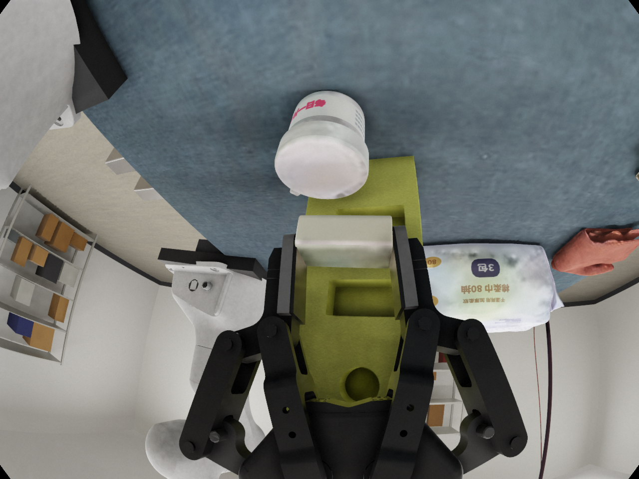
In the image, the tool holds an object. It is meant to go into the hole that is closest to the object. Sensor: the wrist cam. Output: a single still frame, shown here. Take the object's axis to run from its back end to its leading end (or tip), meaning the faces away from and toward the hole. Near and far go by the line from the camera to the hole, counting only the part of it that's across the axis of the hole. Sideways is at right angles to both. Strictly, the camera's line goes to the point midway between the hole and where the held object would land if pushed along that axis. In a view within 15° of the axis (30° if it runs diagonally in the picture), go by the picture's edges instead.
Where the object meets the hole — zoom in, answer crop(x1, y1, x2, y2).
crop(280, 180, 460, 360)
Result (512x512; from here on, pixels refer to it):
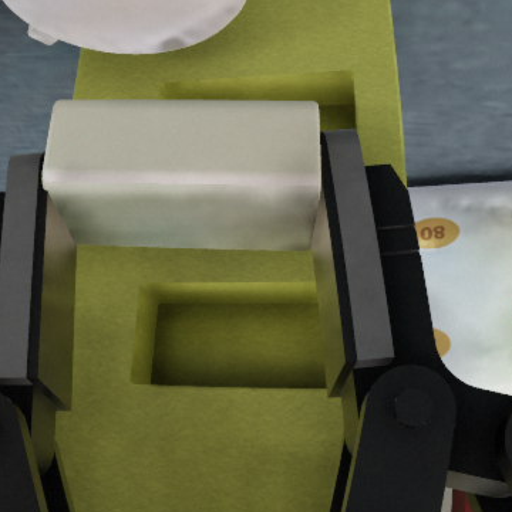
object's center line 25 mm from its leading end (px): (181, 139)
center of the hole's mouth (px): (244, 334)
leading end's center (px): (192, 210)
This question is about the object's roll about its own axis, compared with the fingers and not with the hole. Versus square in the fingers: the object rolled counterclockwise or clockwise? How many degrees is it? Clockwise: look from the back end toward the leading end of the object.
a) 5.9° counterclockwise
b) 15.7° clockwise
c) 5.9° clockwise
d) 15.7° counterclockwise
c
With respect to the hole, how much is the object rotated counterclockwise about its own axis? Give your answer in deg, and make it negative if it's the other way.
0.7
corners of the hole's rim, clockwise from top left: (140, 282), (360, 280), (359, 388), (129, 384)
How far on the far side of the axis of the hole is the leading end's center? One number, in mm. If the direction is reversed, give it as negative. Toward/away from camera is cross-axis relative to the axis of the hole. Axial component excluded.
15
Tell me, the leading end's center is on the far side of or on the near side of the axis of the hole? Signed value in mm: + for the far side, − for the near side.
15
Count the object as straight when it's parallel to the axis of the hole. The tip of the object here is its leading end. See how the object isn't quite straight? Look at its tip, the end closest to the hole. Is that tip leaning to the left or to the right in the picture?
Left
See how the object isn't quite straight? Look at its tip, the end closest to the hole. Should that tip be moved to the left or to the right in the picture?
Right
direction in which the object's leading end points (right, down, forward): [0.16, 0.47, 0.87]
